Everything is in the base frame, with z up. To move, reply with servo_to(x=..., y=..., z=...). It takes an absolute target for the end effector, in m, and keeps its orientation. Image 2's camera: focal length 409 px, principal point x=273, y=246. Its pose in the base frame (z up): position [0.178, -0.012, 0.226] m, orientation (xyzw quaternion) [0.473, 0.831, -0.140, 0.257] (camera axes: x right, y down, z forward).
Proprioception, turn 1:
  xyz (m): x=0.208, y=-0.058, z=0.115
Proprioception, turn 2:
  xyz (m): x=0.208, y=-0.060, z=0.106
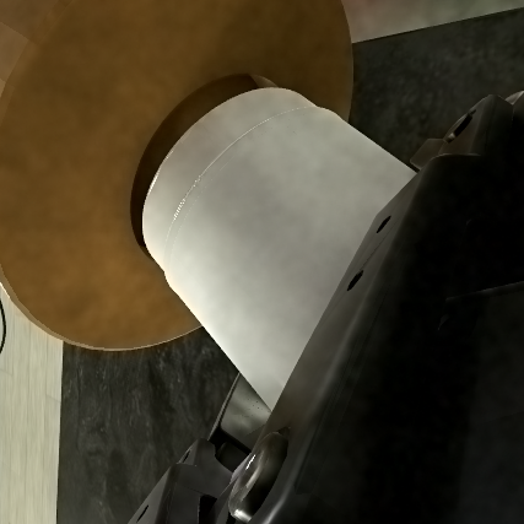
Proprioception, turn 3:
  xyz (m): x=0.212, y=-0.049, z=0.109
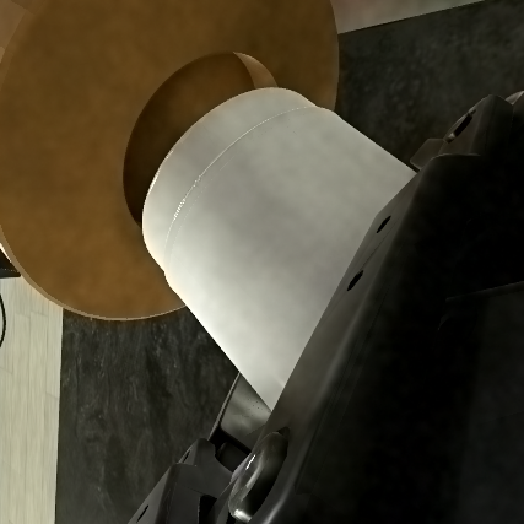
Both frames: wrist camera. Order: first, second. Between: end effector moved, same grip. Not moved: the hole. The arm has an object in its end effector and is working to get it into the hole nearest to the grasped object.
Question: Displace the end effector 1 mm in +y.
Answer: servo_to(x=0.212, y=-0.048, z=0.109)
